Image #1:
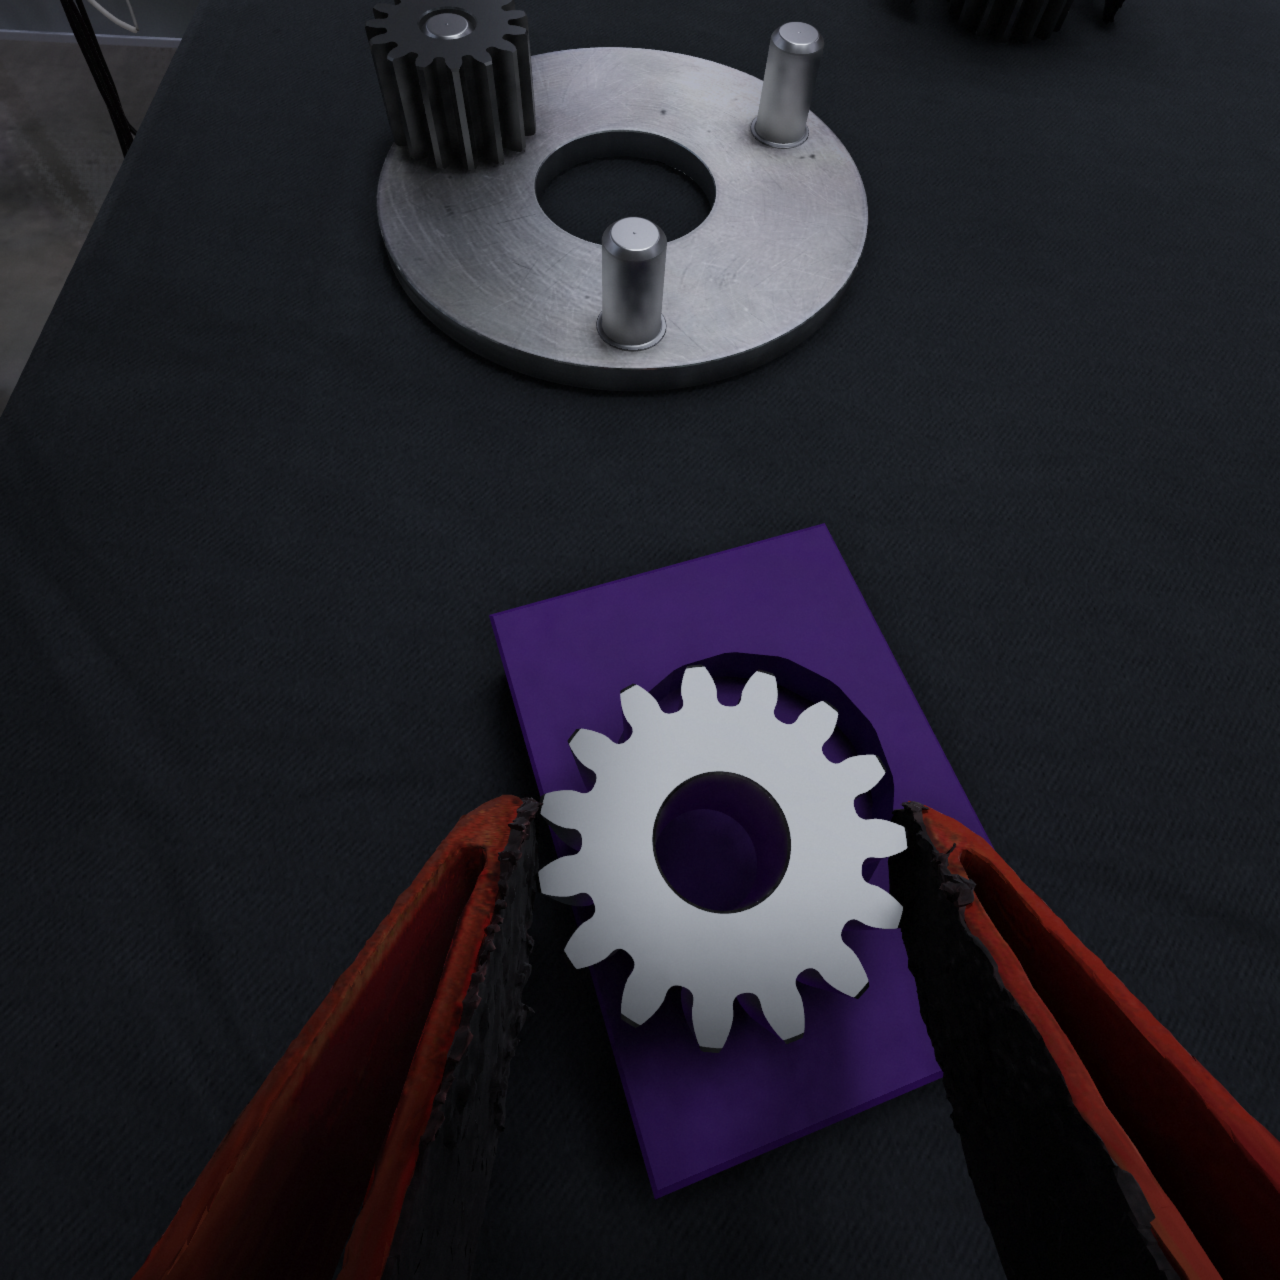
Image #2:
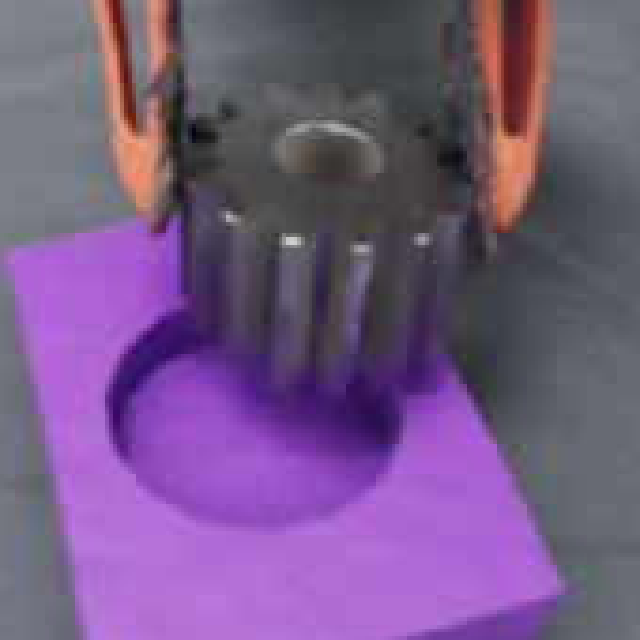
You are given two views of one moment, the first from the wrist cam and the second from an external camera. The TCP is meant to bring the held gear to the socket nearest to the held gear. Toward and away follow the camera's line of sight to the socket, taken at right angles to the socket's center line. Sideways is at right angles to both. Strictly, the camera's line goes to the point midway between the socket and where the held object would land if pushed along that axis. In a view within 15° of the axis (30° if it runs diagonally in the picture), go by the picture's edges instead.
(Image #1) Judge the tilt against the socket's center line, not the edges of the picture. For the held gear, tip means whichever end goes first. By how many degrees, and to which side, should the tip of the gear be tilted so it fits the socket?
3° to the left
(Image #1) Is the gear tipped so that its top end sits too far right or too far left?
left
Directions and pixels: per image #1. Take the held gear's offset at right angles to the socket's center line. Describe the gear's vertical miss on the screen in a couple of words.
Too far down
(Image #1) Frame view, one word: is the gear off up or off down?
down
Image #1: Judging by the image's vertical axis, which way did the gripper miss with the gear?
Down
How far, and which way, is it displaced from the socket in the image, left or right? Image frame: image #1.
9.3 mm left
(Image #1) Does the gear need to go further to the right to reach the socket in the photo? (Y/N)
Y
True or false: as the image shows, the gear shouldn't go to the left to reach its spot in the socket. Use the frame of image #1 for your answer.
True
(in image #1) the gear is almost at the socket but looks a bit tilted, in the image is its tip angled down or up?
its tip is angled up.
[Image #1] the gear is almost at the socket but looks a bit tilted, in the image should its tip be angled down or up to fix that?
its tip should be angled down.
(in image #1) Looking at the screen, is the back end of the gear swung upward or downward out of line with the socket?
downward
